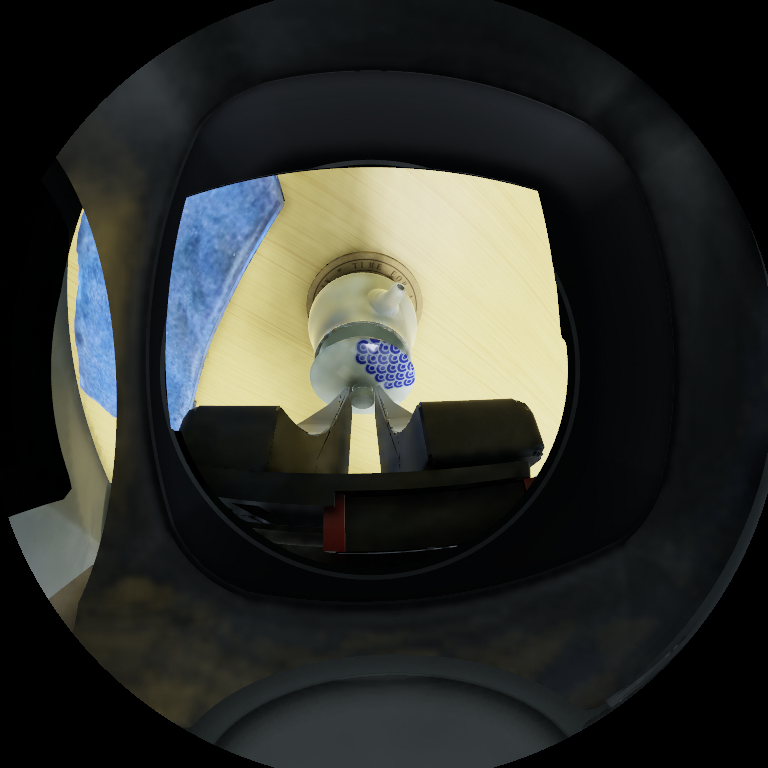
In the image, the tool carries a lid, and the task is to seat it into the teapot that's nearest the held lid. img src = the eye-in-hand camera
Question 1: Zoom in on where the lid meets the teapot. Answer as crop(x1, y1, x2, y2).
crop(280, 280, 430, 430)
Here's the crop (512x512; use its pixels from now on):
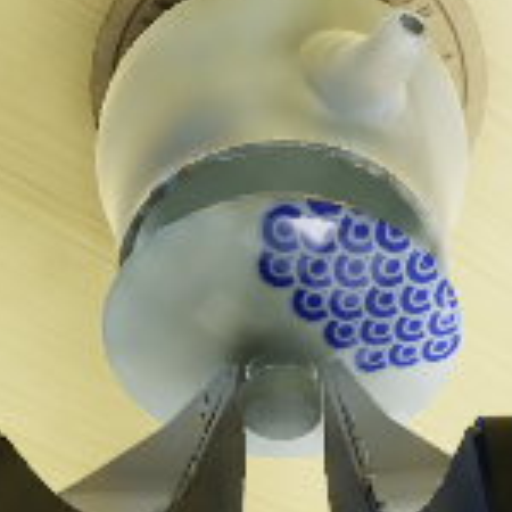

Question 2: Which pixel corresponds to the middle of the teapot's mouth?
[282, 289]

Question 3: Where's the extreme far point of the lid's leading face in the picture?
[283, 395]

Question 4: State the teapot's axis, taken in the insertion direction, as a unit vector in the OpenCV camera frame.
[-0.07, -0.65, 0.75]

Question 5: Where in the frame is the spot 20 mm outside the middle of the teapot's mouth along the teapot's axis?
[283, 359]

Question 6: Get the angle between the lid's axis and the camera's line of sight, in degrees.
43 deg

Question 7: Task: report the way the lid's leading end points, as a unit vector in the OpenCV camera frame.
[-0.05, -0.72, 0.69]

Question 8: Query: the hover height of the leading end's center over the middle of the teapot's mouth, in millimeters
3.8 mm

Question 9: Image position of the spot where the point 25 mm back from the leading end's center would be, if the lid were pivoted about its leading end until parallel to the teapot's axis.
[283, 395]

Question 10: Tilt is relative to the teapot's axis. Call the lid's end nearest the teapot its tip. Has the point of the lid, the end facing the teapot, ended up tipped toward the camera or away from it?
Toward the camera

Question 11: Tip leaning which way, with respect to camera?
Toward the camera.

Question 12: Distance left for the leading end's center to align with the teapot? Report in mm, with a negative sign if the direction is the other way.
-0.1

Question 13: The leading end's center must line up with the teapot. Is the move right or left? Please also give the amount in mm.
Right, 0.1 mm

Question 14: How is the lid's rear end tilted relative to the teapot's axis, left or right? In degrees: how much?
Left, 1 deg
